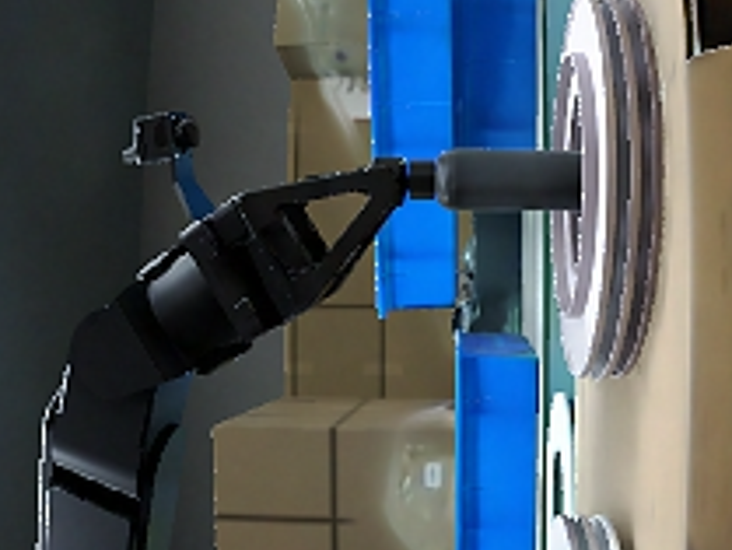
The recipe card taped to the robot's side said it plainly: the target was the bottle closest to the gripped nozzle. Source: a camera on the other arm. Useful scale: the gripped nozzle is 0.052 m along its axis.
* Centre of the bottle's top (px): [409, 179]
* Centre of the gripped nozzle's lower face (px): [403, 182]
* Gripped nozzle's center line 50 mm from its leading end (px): [310, 178]
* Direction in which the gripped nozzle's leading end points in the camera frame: [0.99, 0.07, -0.09]
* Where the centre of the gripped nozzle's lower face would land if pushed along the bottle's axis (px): [409, 182]

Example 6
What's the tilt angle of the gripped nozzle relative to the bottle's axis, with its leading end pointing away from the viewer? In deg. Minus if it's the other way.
-5

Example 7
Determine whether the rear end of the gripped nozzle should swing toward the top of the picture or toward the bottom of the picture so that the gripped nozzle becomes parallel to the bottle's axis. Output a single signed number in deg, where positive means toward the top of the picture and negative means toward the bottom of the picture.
-3

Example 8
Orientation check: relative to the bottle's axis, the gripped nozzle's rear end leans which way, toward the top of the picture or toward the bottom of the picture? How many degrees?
Up, 3 degrees
